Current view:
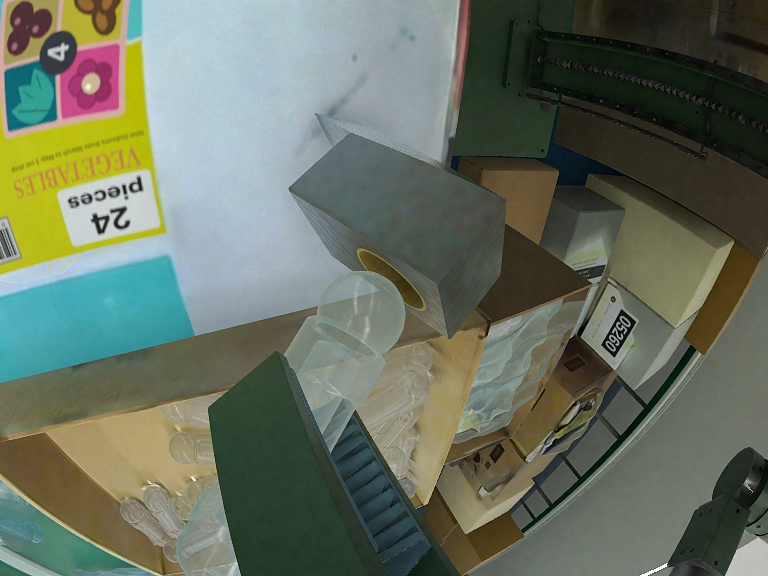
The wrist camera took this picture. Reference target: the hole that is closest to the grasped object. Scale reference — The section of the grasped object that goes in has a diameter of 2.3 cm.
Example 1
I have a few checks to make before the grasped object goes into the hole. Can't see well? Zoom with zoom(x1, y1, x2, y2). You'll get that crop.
zoom(220, 170, 500, 450)
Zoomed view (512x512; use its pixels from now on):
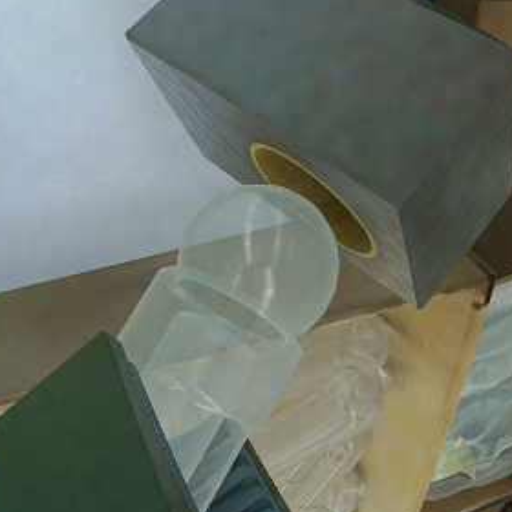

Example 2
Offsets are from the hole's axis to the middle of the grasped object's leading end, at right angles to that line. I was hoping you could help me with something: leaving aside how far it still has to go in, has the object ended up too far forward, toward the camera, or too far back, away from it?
forward

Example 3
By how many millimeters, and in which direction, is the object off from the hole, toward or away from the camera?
3.1 mm toward the camera

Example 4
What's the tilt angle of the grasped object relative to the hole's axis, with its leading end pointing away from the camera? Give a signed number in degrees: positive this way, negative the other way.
10

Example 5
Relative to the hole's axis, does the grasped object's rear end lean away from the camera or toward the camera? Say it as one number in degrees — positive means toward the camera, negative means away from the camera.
10
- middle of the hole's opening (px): [312, 202]
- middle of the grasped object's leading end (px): [296, 201]
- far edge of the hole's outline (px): [300, 214]
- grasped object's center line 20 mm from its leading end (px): [230, 314]
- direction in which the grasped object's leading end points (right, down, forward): [0.46, -0.80, 0.37]
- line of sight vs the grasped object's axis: 67°
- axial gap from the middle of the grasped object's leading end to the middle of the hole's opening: 2.2 mm
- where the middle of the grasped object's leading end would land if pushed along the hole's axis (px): [305, 190]
